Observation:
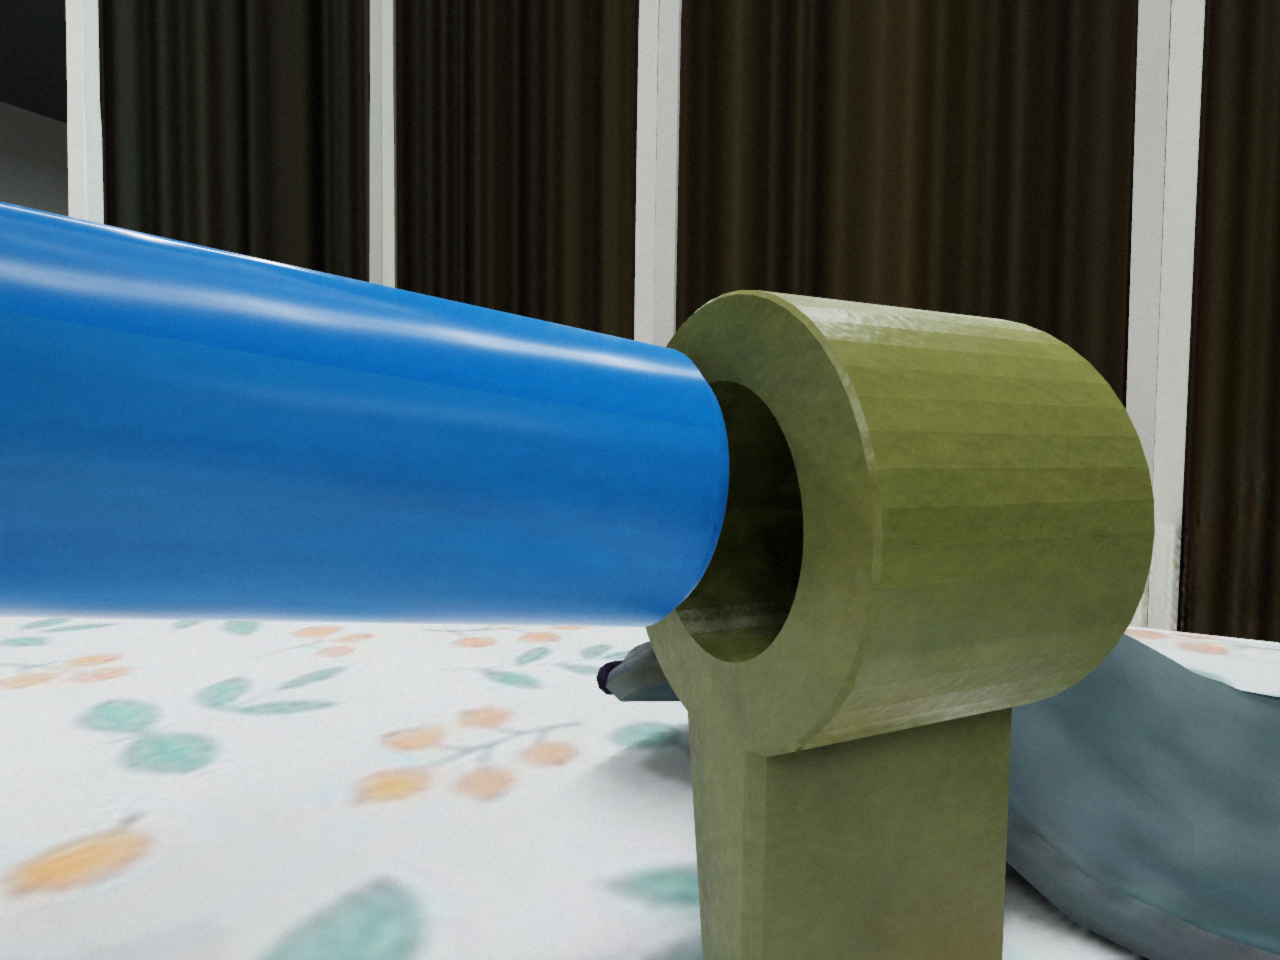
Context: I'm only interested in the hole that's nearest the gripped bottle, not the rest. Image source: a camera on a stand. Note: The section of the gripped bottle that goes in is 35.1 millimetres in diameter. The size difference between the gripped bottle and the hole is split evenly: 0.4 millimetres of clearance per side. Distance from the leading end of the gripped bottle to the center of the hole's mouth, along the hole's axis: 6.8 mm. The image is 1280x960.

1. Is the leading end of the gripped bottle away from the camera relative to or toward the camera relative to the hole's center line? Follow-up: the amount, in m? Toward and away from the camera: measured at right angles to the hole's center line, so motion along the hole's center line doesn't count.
Away, 0.0023 m

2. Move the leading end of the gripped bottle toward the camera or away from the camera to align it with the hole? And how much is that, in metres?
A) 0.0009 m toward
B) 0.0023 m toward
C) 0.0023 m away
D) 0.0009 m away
B

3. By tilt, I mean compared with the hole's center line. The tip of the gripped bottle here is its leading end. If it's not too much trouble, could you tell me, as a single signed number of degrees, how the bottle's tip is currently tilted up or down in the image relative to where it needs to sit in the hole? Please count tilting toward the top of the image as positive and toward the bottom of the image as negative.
-7°

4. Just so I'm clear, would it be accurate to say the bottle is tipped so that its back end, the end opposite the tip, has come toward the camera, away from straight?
Yes

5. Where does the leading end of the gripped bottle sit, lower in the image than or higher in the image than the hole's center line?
Higher

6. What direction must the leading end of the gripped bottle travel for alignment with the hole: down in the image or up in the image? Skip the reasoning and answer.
Down

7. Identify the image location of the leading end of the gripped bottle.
(660, 488)

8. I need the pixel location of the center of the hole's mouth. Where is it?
(716, 520)

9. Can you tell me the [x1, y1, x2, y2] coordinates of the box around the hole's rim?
[655, 380, 803, 662]

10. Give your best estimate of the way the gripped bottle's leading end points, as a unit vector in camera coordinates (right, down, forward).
[0.89, 0.11, 0.45]

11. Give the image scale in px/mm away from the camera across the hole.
4.0

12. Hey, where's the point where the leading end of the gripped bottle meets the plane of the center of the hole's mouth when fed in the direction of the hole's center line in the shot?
(706, 487)

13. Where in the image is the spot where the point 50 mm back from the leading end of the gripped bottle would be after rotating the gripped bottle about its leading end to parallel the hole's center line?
(208, 496)
